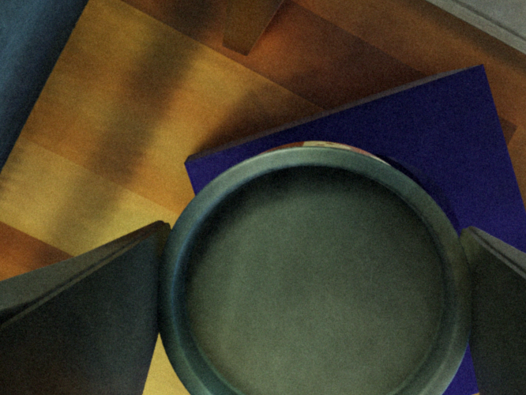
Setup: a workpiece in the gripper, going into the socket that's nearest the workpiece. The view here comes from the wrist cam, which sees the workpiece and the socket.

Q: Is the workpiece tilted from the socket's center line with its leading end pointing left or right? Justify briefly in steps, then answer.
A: Leading end at [315, 262]
30 mm back along its center line: [312, 301]
If it were straight, that would be at [337, 293]
The difference has a component of 25.3 px left
At about 4.73 px/mm, that's 25.3 / 4.73 = 5.3 mm
Its tail end leans asin(5.3 / 30) = 10° that way, so its leading end points right
Answer: right
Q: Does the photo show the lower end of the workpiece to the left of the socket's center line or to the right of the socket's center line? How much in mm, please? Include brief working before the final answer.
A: Leading end at [315, 262], socket at [364, 254]
Gap along the axis ≈ 37.3 mm
Pushed straight in, it lands at [296, 237]
Its miss has a component of 68.3 px left
Scale that way ≈ 3.18 px/mm
Offset = 68.3 / 3.18 = 21.5 mm
Answer: left, 21.5 mm
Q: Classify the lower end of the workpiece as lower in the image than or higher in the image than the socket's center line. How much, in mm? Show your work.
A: Leading end at [315, 262], socket at [364, 254]
Gap along the axis ≈ 37.3 mm
Pushed straight in, it lands at [296, 237]
Its miss has a component of 19.0 px toward the top of the picture
Scale that way ≈ 3.19 px/mm
Offset = 19.0 / 3.19 = 6.0 mm
Answer: higher, 6.0 mm
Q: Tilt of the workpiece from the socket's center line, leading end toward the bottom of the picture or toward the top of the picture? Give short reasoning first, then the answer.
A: Leading end at [315, 262]
30 mm back along its center line: [312, 301]
If it were straight, that would be at [337, 293]
The difference has a component of 8.1 px toward the bottom of the picture
At about 4.71 px/mm, that's 8.1 / 4.71 = 1.7 mm
Its tail end leans asin(1.7 / 30) = 3° that way, so its leading end points toward the top of the picture
Answer: up
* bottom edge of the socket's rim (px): [364, 353]
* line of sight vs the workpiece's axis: 16°
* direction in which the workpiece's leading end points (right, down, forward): [0.07, -0.13, 0.99]
